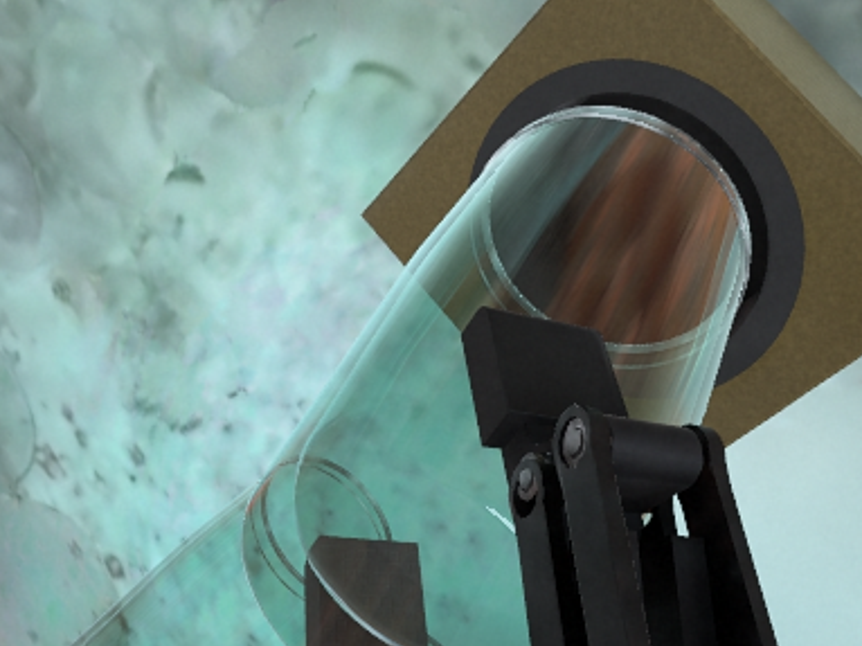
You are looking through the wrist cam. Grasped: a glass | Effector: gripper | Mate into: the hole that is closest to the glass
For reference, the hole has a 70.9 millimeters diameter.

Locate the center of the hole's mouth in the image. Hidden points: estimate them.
[621, 235]
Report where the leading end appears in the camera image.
[610, 234]
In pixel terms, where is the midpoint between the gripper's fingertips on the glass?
[437, 471]
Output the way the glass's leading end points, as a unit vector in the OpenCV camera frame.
[0.34, -0.41, 0.85]
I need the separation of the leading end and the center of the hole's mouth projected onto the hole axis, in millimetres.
11
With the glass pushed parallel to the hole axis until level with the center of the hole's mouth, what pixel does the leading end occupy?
[626, 221]
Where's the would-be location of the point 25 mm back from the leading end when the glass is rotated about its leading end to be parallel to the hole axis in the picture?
[568, 268]
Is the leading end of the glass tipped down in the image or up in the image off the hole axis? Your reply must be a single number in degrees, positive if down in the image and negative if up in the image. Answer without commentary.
-10
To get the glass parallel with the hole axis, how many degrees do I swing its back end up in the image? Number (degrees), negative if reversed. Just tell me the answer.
10
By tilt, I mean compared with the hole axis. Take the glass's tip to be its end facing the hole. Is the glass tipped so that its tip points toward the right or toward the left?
Its tip points toward the left.
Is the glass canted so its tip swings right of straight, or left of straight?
Left
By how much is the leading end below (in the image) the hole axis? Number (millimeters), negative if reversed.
-4
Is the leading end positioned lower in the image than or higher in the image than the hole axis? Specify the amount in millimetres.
4 mm higher
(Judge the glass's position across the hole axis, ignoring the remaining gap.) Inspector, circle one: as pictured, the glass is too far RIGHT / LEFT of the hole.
Right
